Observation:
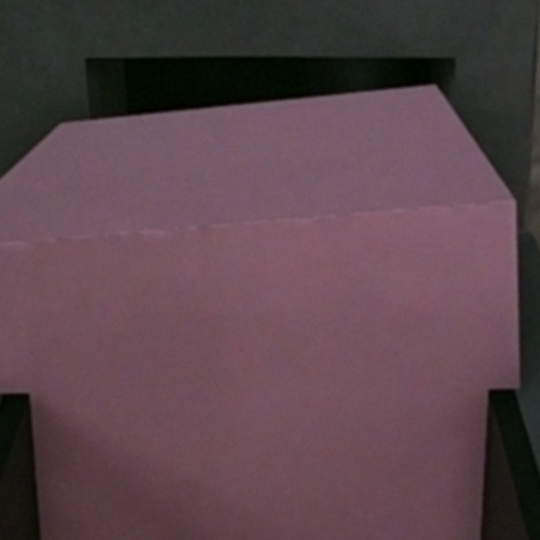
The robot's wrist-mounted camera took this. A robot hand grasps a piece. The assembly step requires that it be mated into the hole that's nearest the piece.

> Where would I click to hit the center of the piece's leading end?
[272, 281]
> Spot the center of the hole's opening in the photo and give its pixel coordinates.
[277, 232]
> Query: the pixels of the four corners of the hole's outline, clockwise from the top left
[85, 58], [460, 52], [449, 390], [111, 394]
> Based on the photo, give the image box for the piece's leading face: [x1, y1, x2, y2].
[60, 82, 464, 462]
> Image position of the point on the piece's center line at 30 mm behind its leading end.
[265, 454]
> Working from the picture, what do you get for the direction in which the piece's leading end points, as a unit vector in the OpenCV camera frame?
[-0.01, -0.26, 0.97]
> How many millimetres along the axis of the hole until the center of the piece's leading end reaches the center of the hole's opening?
8.8 mm
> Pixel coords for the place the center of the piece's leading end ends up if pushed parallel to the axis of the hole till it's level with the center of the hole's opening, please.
[274, 247]
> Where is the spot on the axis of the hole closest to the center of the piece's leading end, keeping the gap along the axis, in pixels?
[274, 266]
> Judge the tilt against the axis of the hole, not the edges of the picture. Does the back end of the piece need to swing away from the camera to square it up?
Yes
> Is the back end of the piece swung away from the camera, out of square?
No
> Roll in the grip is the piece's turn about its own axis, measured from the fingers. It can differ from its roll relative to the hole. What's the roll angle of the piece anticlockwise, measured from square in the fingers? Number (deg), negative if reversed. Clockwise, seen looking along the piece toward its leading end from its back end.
6
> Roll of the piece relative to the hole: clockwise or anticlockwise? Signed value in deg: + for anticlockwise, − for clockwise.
5
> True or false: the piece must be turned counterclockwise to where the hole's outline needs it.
False
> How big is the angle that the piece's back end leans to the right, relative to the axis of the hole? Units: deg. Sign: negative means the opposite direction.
1
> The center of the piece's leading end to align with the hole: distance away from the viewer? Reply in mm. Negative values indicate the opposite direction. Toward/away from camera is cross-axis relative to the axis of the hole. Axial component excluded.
-1.6
